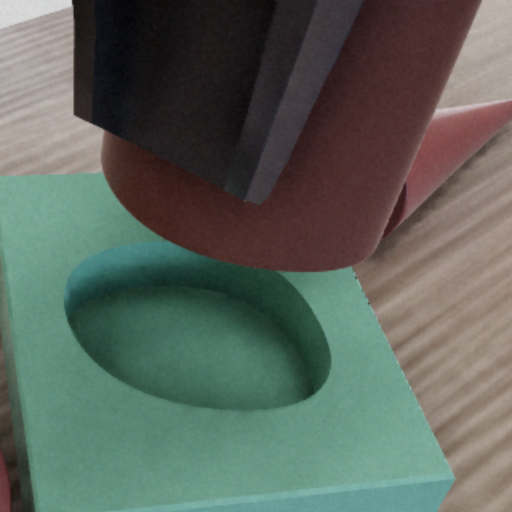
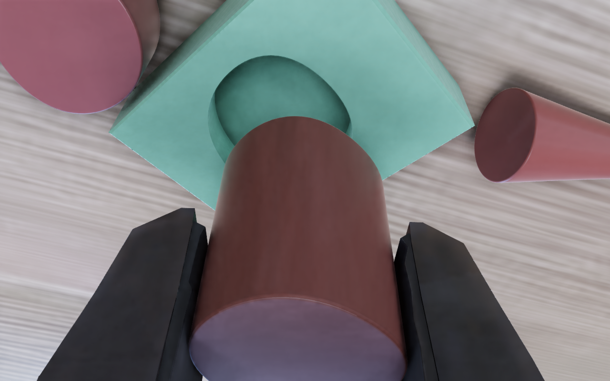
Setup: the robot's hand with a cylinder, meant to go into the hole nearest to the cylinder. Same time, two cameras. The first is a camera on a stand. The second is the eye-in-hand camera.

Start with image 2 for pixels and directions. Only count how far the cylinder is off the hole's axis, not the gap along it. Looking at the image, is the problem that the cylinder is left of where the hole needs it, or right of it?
It's right of it.

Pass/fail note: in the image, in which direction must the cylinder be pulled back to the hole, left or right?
Left

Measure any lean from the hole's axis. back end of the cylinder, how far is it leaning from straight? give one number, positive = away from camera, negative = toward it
+4°

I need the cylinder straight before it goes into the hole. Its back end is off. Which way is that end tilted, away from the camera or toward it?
Away from the camera.

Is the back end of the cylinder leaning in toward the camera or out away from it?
away
